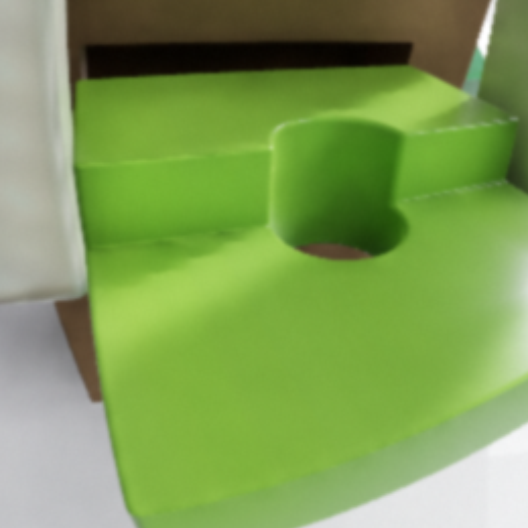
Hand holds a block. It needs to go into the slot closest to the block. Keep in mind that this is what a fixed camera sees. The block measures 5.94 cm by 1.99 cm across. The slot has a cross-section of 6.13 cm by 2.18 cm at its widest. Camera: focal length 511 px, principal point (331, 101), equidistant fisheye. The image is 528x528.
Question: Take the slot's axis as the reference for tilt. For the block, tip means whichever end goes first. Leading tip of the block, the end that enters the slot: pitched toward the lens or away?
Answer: Away
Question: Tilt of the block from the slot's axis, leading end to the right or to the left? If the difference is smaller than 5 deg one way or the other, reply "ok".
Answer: left
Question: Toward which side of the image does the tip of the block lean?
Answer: Left
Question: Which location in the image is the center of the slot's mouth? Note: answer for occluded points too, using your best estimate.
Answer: (255, 96)
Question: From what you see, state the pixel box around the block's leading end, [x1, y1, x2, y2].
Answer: [75, 64, 410, 196]
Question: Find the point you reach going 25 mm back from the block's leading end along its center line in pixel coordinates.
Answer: (320, 197)
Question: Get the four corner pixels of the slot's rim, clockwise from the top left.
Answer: (79, 45), (414, 42), (387, 133), (88, 155)
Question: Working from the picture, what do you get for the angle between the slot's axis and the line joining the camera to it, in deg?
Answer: 35
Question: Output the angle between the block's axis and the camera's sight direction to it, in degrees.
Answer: 29
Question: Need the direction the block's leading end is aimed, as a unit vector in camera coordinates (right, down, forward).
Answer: [-0.44, -0.32, 0.84]
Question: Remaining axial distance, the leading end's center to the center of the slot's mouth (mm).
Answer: 7.5 mm
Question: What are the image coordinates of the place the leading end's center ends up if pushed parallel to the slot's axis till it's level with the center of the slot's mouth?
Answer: (247, 103)
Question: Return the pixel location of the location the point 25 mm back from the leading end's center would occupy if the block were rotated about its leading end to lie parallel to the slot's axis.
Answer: (307, 232)
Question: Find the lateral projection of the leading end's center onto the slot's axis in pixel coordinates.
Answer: (266, 119)
